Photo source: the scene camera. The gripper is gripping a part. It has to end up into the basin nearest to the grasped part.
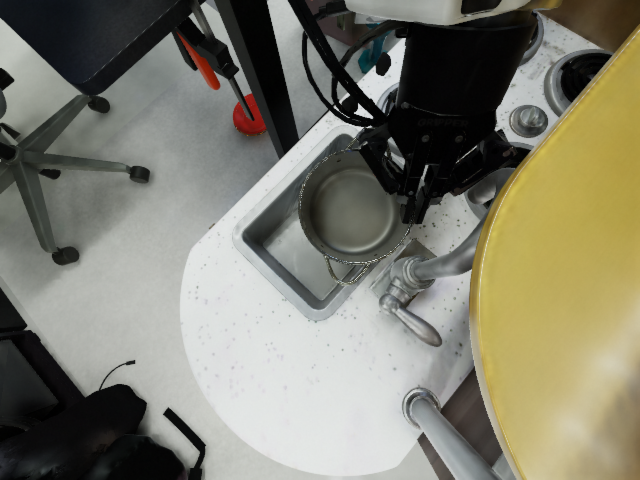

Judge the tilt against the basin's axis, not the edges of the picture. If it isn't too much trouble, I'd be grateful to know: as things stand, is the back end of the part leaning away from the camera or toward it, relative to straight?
Toward
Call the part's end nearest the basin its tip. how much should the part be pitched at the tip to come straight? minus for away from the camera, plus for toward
+14°
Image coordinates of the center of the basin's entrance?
[331, 215]
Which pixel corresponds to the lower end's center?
[353, 211]
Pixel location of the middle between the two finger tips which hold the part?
[410, 217]
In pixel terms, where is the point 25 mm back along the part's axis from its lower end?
[354, 209]
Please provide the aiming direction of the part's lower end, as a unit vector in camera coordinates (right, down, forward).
[0.08, -0.03, 1.00]
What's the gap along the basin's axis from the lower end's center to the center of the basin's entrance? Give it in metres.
Hard to tell at this size: probably 0.015 to 0.055 m. A closer look would help.
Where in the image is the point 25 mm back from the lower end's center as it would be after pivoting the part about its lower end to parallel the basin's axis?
[354, 205]
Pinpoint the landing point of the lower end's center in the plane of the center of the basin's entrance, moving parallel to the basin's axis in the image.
[352, 216]
